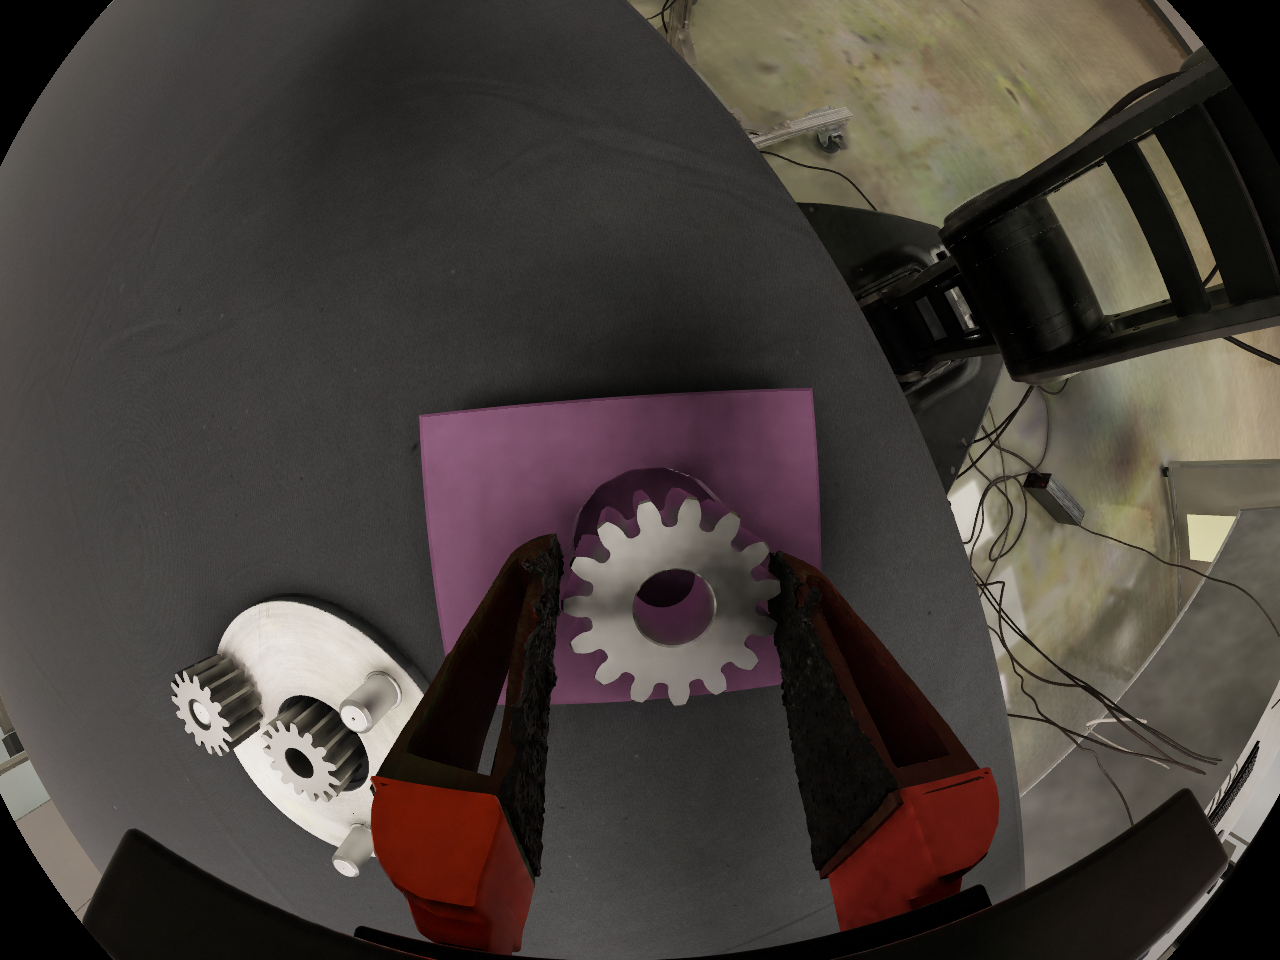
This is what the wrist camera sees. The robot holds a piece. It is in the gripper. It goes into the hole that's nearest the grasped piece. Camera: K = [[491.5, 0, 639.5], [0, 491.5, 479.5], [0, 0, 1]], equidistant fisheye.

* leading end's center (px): (662,576)
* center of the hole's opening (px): (653,552)
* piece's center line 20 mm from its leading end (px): (671,601)
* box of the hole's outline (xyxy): [568, 467, 736, 632]
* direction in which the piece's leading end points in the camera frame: [-0.05, -0.05, 1.00]
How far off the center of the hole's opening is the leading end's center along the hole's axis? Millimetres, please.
Unclear from nearly end-on: about 17 to 32 mm. A look from the side would help.
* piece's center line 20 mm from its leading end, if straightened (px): (670,599)
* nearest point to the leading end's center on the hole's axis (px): (658,567)
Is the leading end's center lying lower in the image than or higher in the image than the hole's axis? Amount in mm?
lower, 2.1 mm
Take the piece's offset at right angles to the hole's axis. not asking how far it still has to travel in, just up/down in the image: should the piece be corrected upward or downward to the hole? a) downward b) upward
b
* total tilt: 1°
